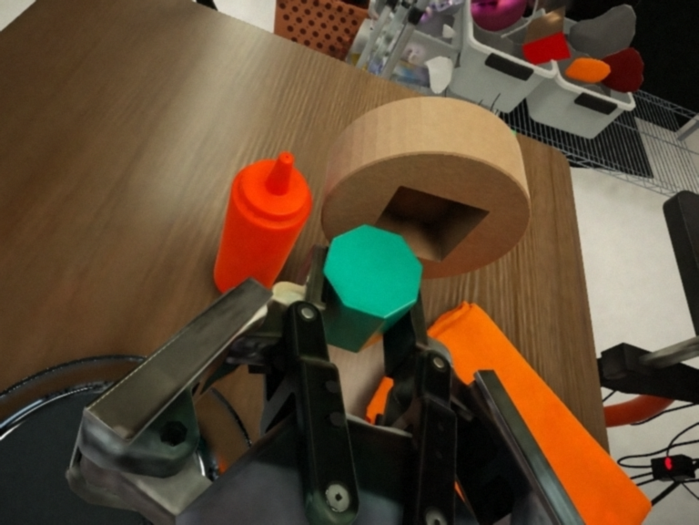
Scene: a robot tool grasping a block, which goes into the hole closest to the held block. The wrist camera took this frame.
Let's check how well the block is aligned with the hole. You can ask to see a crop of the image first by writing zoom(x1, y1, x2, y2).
zoom(190, 105, 610, 525)
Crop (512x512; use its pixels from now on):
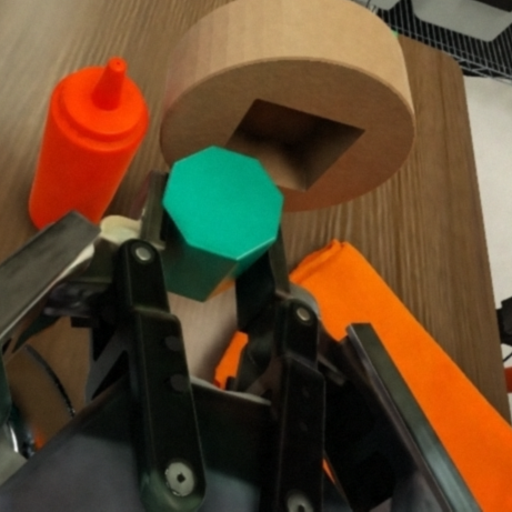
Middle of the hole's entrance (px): [283, 150]
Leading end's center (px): [218, 182]
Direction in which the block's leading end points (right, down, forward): [0.19, -0.83, 0.53]
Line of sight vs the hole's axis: 53°
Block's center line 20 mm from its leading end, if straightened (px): [215, 231]
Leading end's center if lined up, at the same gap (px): [284, 185]
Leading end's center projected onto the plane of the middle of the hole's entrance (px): [220, 147]
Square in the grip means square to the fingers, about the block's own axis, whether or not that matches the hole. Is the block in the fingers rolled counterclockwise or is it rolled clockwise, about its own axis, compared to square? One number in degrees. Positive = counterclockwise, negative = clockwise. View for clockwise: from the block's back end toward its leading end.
+10
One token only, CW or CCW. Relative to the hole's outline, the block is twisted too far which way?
CCW
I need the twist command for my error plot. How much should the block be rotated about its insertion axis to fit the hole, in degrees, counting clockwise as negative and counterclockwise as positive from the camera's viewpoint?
-4°
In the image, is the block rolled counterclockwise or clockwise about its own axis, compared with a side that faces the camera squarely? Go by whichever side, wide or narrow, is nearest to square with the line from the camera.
Clockwise
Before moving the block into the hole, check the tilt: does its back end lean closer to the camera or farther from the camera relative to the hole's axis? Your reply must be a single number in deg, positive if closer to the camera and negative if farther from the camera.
+1
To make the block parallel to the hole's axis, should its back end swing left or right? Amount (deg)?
7° right
